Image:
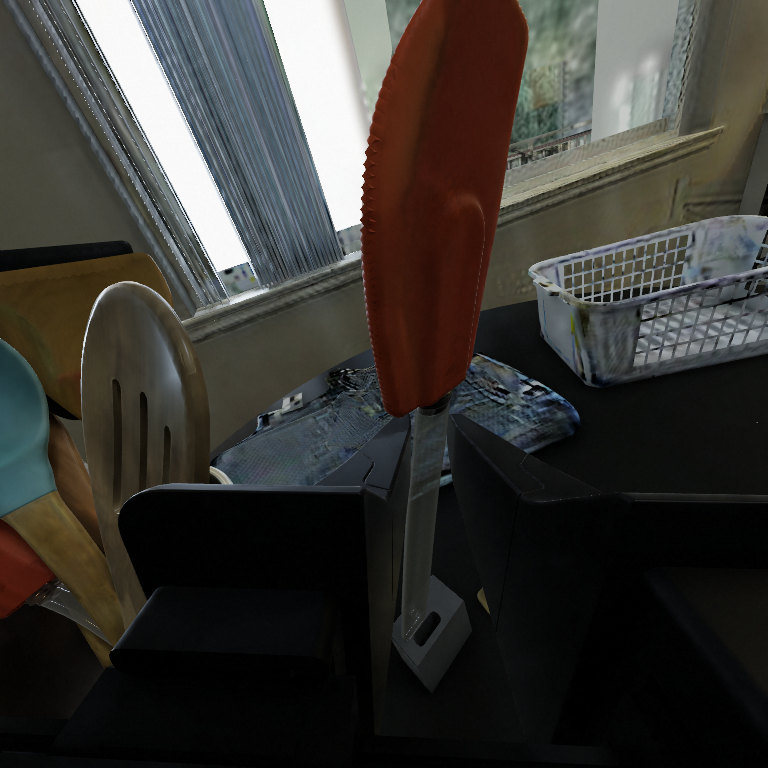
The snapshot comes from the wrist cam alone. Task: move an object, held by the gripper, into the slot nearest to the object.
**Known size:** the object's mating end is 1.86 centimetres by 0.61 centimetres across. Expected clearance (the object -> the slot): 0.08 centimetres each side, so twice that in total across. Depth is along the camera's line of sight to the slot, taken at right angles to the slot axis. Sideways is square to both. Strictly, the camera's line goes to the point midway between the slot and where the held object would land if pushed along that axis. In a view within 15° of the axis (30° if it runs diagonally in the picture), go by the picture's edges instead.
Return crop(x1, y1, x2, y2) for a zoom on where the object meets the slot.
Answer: crop(330, 540, 460, 670)
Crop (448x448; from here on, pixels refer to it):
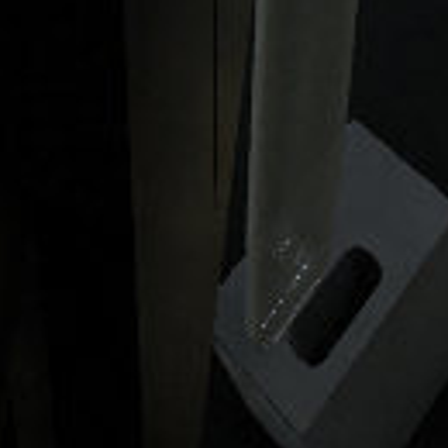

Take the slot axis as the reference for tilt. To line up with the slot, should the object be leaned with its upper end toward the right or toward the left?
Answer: Its upper end should be leaned toward the left.

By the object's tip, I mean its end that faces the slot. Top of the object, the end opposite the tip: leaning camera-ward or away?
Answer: Camera-ward

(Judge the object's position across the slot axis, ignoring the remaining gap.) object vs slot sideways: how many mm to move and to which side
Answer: 7.2 mm, right

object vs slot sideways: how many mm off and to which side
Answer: 7.2 mm, left

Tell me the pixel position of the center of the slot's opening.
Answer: (335, 304)

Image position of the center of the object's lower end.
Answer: (287, 301)

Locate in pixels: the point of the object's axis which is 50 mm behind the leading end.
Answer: (298, 162)

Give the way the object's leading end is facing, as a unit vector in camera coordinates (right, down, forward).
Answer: [0.02, 0.83, 0.56]

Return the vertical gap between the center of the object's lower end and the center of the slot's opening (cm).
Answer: 0.35 cm

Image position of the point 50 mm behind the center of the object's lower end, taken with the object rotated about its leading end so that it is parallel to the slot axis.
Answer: (216, 154)

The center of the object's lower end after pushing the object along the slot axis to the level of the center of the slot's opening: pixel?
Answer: (291, 310)
